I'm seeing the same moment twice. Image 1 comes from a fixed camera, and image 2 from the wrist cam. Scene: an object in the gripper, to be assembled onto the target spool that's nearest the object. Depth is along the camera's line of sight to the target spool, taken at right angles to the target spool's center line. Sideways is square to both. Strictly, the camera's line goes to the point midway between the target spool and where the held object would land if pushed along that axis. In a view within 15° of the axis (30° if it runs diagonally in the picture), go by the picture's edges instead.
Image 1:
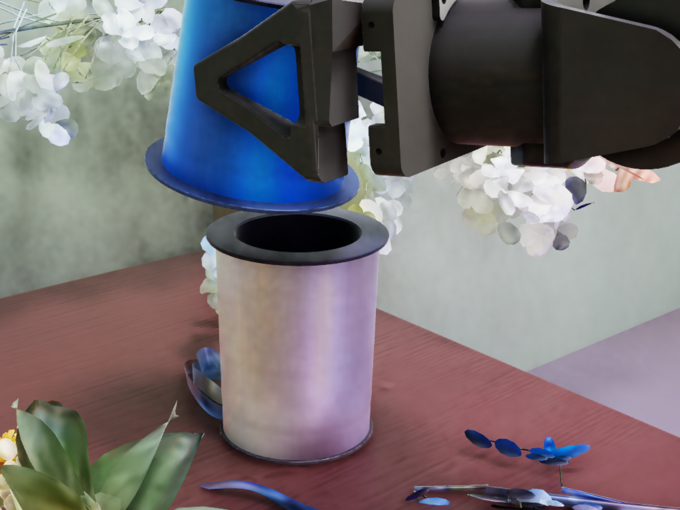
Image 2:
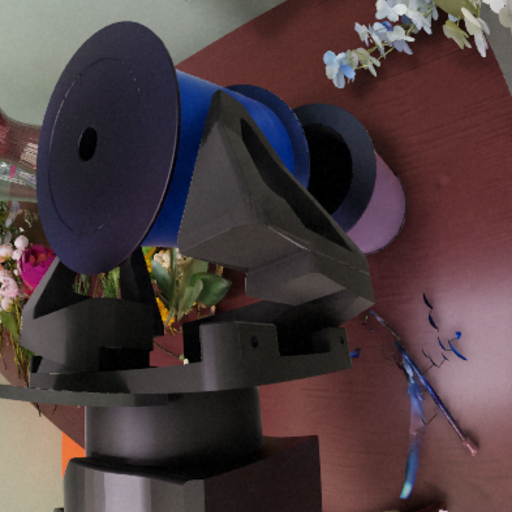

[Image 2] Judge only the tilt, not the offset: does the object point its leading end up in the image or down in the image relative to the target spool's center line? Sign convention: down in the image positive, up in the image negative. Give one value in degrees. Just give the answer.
-6

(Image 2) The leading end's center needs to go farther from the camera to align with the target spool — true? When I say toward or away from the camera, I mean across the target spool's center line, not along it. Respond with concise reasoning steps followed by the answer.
Image 2: leading end at (227, 171), target spool at (303, 173)
Image 1: leading end at (252, 170), target spool at (297, 231)
Let g be the gap along the axis, d the offset away from image 2's camera, and s the offset downward in image 2
s ≈ 16.8 mm
In image 2 it looks 36.3 mm out along the axis: 0.54 g + 0.84 d - 0.06 s = 36.3
In image 1 it looks 27.0 mm out along the axis: 0.95 g - 0.03 d - 0.31 s = 27.0
Solving: g = 34.6 mm, d = 22.2 mm
Answer: No

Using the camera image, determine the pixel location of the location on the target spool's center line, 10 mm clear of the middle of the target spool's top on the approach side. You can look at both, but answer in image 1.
(297, 211)

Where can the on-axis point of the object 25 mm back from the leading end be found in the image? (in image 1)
(259, 118)

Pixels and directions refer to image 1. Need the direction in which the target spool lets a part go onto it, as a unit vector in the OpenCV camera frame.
[-0.02, 0.94, 0.33]

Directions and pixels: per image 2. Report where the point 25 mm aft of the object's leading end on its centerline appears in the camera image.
(196, 165)

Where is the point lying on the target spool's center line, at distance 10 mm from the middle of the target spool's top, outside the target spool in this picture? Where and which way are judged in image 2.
(295, 168)

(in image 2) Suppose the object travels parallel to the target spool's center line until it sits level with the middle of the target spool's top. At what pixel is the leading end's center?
(264, 186)

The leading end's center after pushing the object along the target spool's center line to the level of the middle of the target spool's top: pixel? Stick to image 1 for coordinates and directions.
(253, 243)
